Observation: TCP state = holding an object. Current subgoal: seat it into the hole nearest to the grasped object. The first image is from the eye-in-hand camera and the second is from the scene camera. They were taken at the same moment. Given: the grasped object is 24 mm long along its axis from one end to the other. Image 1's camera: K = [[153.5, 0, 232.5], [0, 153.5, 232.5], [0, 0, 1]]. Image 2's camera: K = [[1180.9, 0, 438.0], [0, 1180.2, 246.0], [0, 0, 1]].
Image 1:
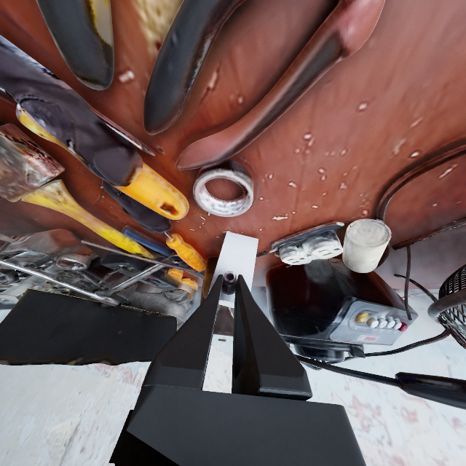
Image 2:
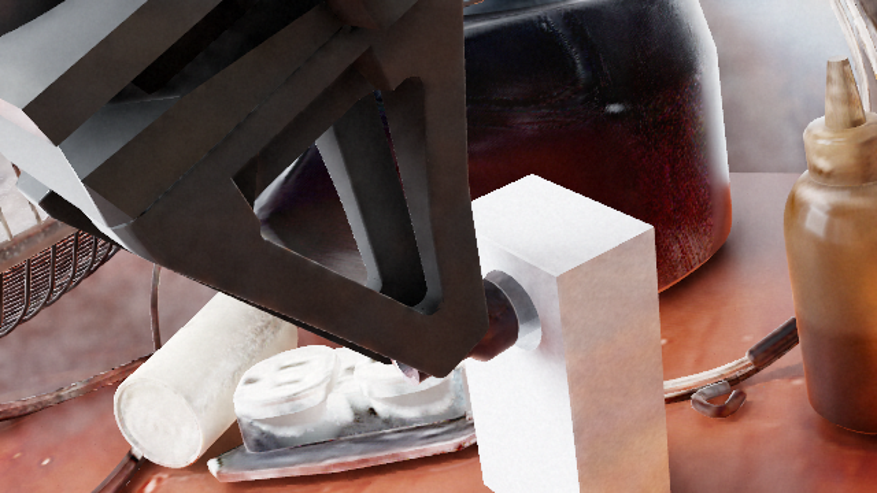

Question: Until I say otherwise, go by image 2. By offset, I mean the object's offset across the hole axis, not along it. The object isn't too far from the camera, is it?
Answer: No, it isn't.
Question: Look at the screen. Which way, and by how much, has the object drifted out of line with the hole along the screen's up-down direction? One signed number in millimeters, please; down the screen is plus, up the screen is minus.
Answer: -1 mm
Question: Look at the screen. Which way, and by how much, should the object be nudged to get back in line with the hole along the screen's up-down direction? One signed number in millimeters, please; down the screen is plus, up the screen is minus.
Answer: +1 mm
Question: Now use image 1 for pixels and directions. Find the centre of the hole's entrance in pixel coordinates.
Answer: (228, 284)
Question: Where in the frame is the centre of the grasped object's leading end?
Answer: (228, 285)
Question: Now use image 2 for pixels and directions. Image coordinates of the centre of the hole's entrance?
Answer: (511, 310)
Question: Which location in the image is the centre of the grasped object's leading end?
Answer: (498, 308)
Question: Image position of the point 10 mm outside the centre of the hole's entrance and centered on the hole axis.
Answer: (473, 329)
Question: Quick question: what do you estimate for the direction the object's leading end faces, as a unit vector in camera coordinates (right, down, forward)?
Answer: [0.80, -0.41, 0.44]
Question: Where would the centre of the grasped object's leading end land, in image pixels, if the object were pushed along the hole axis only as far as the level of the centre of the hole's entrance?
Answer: (510, 302)
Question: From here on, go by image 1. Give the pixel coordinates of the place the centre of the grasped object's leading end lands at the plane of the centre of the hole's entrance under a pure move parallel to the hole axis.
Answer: (228, 286)
